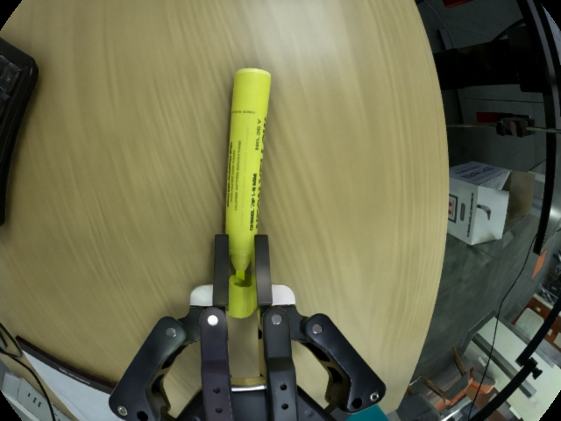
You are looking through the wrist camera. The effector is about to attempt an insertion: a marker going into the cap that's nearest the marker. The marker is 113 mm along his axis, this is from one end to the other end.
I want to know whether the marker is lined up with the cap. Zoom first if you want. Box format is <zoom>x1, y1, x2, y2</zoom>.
<zoom>190, 200, 290, 300</zoom>
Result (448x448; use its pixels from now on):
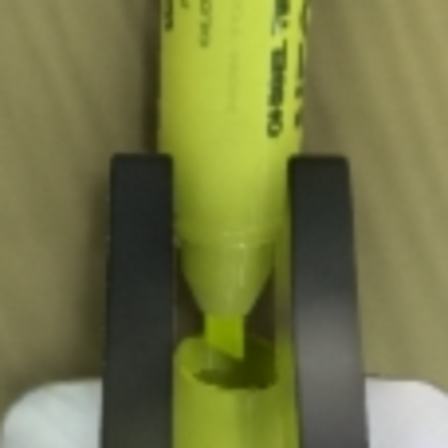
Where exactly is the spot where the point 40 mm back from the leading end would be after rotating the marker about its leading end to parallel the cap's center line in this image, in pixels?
(262, 67)
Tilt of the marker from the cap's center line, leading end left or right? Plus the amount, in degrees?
Right, 4 degrees
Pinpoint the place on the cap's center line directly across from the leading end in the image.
(230, 354)
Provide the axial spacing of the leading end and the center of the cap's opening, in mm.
1.0 mm
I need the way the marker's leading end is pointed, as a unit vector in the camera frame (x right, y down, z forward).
[-0.09, 0.96, 0.27]
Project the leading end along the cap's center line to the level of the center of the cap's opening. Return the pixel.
(230, 360)
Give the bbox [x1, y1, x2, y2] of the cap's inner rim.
[181, 333, 278, 389]
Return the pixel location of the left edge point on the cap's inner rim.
(181, 354)
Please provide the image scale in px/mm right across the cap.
7.6
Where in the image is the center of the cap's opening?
(230, 360)
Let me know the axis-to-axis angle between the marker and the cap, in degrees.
4 degrees
